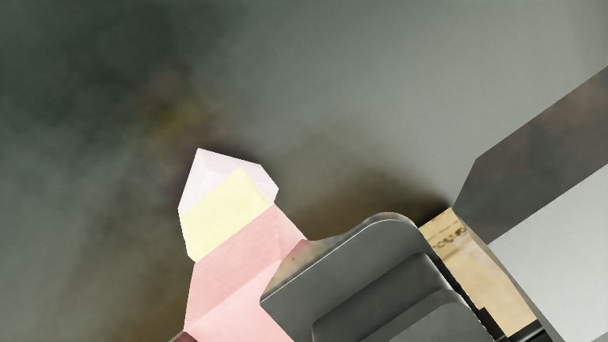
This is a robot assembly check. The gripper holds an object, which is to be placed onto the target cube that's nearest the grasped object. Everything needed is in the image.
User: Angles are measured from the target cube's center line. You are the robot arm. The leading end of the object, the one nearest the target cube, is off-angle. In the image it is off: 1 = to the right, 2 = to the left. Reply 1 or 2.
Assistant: 1

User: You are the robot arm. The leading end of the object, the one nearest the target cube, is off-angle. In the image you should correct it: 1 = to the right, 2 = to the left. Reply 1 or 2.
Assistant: 2

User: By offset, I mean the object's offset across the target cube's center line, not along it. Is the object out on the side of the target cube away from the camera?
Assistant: No

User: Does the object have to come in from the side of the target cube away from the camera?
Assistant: No

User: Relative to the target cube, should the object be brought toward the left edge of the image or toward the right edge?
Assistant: It should be brought toward the left edge.
